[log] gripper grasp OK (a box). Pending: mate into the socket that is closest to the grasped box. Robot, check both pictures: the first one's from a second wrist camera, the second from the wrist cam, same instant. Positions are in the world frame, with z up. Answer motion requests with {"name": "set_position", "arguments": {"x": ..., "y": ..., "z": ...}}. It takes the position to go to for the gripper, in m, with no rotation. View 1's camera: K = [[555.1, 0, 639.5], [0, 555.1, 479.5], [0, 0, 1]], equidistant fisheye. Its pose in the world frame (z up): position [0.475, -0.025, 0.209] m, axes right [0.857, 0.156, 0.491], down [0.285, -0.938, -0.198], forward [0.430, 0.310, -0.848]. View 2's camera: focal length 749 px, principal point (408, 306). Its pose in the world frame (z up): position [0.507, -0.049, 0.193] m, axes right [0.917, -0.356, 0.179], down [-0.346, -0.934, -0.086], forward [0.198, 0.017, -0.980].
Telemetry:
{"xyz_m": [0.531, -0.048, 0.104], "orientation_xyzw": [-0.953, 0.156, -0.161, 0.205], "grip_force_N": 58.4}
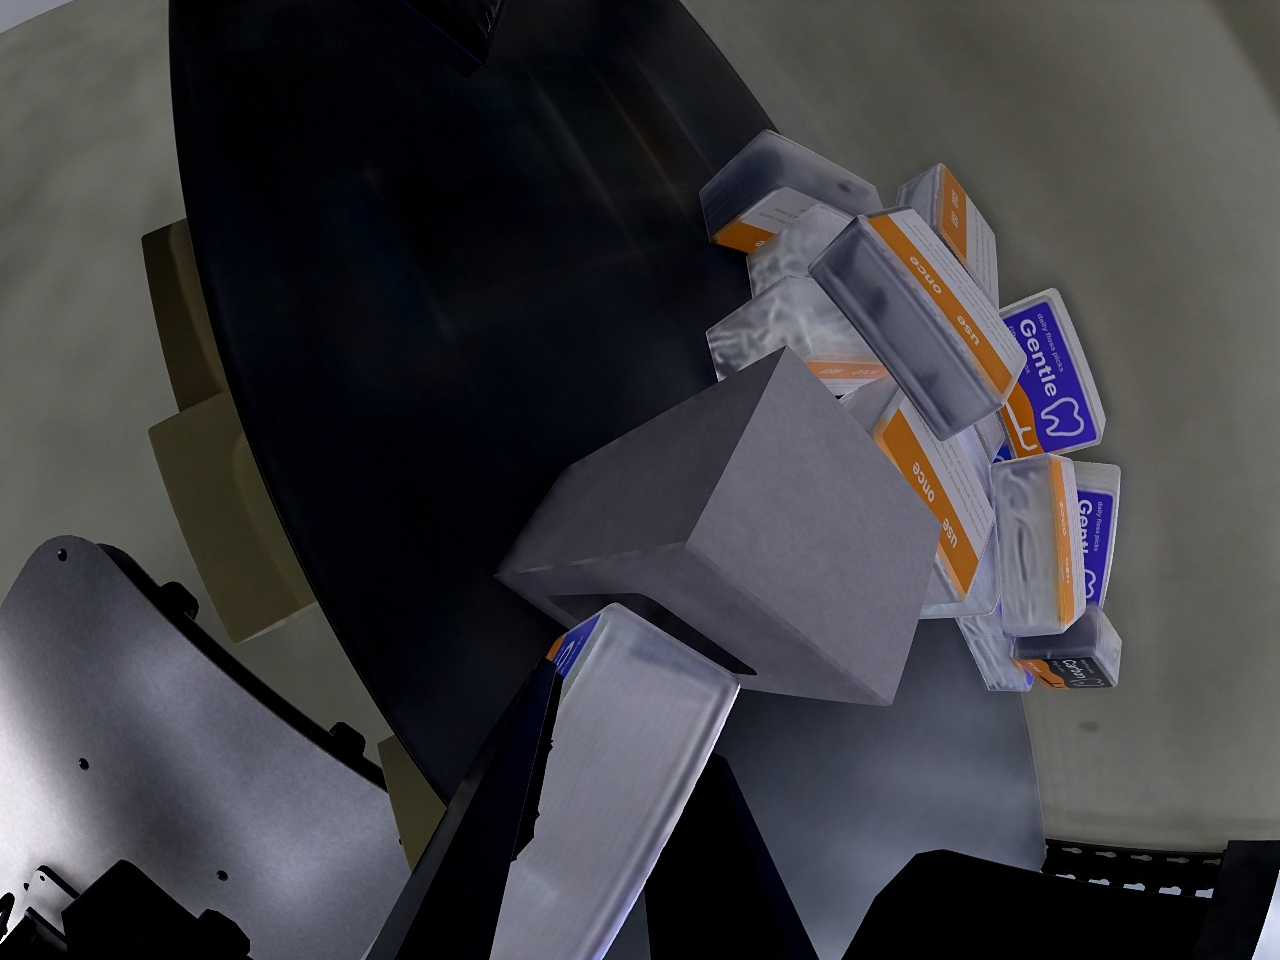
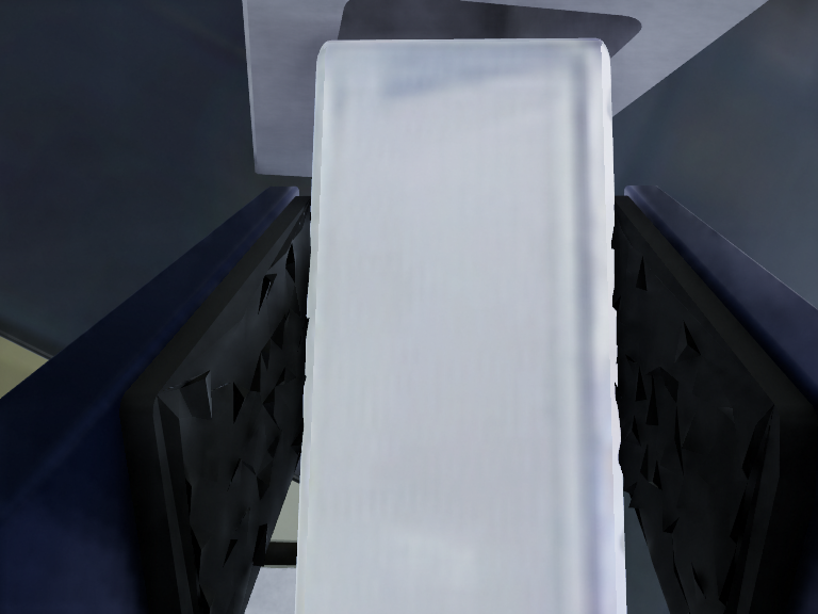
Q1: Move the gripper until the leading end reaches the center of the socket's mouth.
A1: {"name": "set_position", "arguments": {"x": 0.531, "y": -0.043, "z": 0.101}}
